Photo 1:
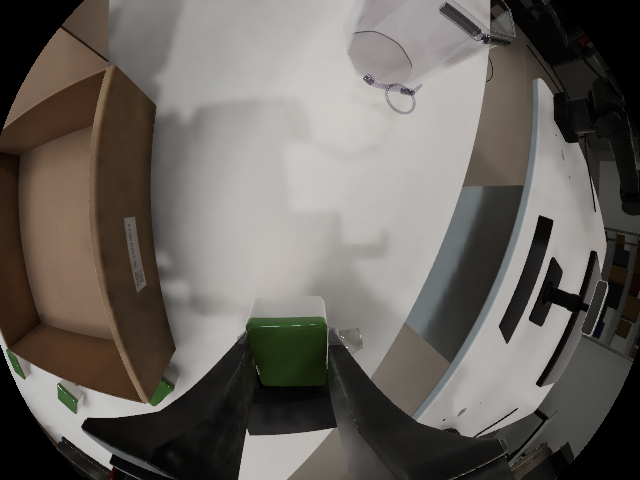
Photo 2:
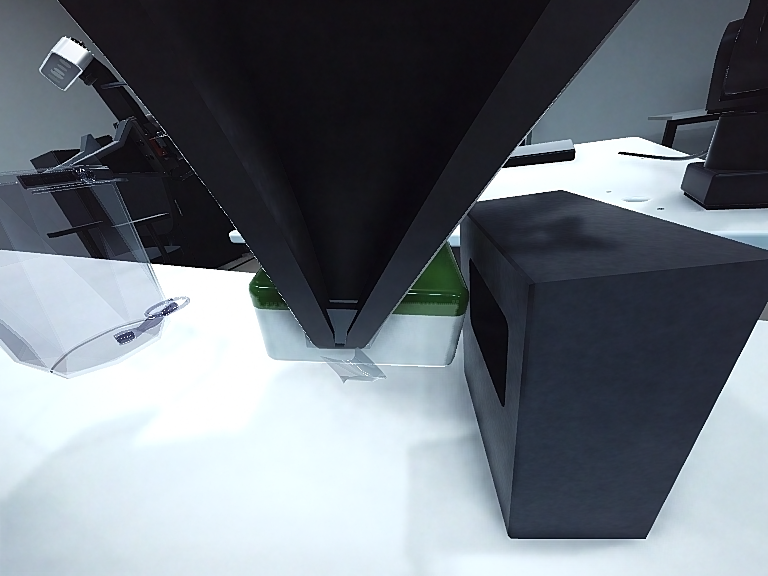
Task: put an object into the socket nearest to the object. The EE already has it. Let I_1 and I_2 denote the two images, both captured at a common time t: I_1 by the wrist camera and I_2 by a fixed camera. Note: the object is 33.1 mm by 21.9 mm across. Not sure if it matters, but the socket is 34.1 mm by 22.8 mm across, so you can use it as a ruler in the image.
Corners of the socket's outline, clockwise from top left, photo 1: (255, 363), (310, 359), (317, 384), (253, 389)

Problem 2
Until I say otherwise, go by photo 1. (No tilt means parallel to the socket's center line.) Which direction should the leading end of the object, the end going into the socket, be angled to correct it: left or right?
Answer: left

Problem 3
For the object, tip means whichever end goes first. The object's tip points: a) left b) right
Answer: b
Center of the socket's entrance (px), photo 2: (484, 323)
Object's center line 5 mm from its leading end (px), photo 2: (430, 291)
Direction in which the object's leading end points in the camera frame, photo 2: [1.00, 0.04, 0.01]
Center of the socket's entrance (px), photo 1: (284, 374)

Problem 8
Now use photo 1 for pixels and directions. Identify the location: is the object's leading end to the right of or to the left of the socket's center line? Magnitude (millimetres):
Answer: 5.6 mm right

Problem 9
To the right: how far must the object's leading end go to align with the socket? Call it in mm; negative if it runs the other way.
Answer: -5.6
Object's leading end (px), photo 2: (450, 292)
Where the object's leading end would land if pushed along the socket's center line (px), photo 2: (478, 289)
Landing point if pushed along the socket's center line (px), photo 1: (294, 380)
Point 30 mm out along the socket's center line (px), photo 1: (280, 331)

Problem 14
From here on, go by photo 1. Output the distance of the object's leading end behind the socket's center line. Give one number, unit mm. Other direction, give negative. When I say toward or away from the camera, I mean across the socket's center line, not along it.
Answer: -6.5

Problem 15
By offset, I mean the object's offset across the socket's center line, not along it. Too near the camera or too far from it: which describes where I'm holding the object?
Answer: Too near the camera.
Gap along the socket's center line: 7.1 mm
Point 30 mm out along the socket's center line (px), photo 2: (365, 333)
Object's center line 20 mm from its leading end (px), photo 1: (290, 347)

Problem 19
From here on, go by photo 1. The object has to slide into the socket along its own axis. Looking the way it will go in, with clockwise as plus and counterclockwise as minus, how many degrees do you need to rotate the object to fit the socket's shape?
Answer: -8°

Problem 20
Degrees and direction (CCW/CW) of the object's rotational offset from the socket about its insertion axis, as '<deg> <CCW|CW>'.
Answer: 8 CW

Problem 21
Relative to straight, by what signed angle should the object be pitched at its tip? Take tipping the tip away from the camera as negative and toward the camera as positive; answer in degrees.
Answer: +11°
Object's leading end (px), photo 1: (294, 371)
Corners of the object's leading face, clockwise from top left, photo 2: (446, 228), (474, 295), (454, 369), (436, 290)
